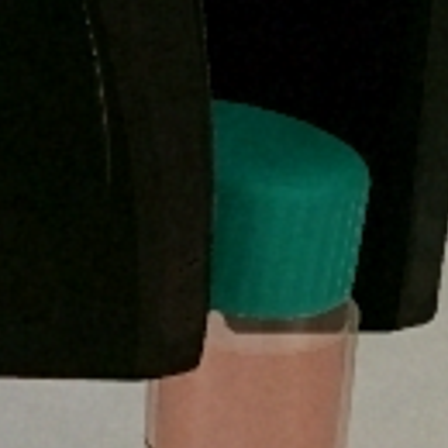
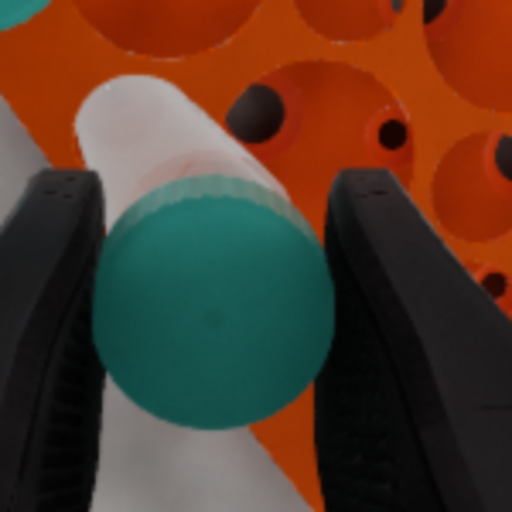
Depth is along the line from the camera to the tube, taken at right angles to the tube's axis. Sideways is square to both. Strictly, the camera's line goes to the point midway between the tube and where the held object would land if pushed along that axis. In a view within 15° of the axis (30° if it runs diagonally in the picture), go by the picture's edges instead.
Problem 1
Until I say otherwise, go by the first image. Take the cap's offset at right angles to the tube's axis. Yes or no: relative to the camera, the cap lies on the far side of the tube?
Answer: Yes

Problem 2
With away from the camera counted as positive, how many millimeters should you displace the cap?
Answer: -2.8 mm

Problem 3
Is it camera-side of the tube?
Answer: No.

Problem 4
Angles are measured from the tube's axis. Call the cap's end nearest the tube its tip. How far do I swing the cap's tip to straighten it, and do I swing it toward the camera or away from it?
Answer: 2°, away from the camera

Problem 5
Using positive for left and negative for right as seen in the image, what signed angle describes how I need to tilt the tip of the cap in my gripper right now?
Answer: -7°

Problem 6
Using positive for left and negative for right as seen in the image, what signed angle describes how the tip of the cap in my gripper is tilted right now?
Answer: 7°

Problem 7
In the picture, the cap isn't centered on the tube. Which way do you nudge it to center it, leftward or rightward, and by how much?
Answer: Rightward, 2.9 mm

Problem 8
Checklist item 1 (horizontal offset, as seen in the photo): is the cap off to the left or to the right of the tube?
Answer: Left
